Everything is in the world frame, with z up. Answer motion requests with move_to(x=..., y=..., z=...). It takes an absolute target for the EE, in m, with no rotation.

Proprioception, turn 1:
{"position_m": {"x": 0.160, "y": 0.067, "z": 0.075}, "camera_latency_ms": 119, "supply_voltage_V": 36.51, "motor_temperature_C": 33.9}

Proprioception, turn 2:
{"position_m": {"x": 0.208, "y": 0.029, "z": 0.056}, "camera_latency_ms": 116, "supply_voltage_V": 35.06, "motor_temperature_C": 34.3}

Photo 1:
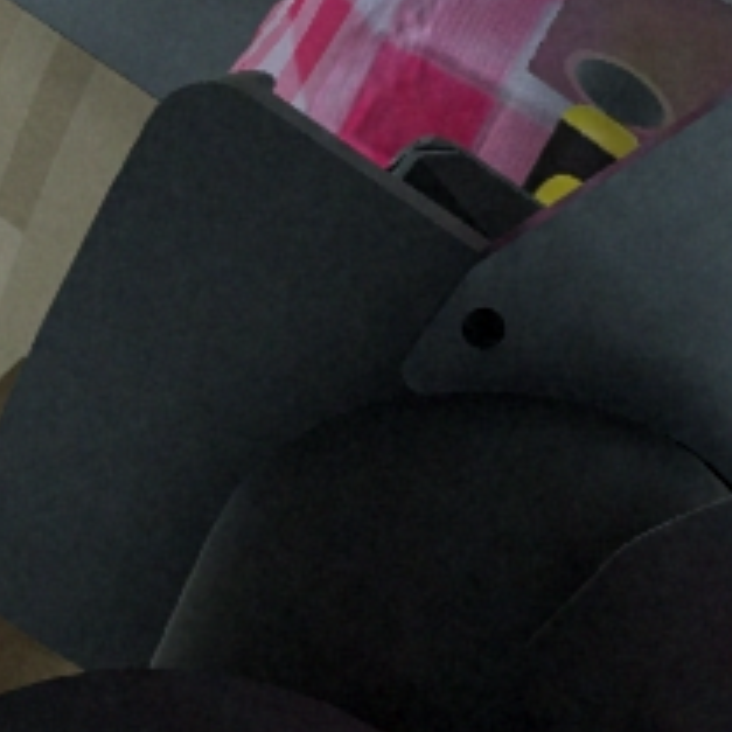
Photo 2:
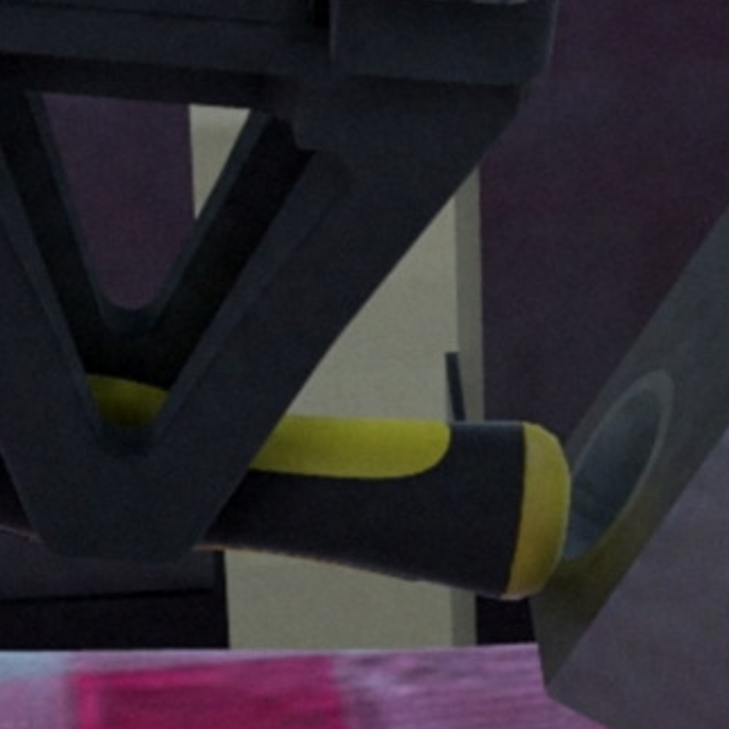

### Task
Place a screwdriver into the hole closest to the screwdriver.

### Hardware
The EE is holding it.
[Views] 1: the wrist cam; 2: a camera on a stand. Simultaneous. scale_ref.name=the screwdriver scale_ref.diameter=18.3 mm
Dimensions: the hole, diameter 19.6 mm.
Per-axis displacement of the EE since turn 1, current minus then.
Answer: {"x": 0.048, "y": -0.038, "z": -0.019}

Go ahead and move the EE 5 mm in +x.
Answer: move_to(x=0.213, y=0.029, z=0.056)
